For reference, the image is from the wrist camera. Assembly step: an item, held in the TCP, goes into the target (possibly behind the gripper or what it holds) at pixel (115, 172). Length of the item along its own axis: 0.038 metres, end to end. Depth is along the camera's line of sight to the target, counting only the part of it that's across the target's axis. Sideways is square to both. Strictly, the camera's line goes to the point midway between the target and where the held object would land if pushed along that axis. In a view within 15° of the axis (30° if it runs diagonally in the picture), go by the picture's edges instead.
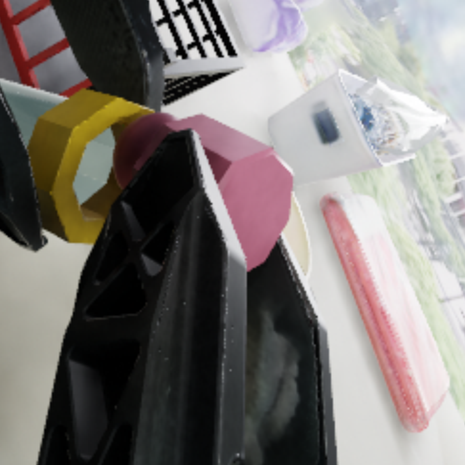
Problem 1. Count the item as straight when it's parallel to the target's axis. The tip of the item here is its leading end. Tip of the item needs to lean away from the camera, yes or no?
No
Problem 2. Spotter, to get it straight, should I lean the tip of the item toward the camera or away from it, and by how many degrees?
Toward the camera, 5°
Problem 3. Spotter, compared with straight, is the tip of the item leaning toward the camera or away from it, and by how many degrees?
Away from the camera, 5°
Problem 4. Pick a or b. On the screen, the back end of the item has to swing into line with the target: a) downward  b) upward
b
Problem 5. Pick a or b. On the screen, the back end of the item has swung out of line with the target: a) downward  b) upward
a
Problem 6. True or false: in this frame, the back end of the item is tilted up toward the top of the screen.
False
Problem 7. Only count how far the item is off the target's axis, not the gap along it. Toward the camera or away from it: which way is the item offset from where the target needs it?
Away
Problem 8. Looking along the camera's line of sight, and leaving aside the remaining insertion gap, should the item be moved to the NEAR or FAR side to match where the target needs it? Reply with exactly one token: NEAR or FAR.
NEAR
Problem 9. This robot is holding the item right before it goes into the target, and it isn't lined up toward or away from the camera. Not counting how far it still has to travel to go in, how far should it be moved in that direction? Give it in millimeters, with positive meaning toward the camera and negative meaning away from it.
+3.3 mm
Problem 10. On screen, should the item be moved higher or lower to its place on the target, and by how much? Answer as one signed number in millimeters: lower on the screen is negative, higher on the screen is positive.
-7.6 mm
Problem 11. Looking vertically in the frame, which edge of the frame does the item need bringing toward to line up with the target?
The bottom edge
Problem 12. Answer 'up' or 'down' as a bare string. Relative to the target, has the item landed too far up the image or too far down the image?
up
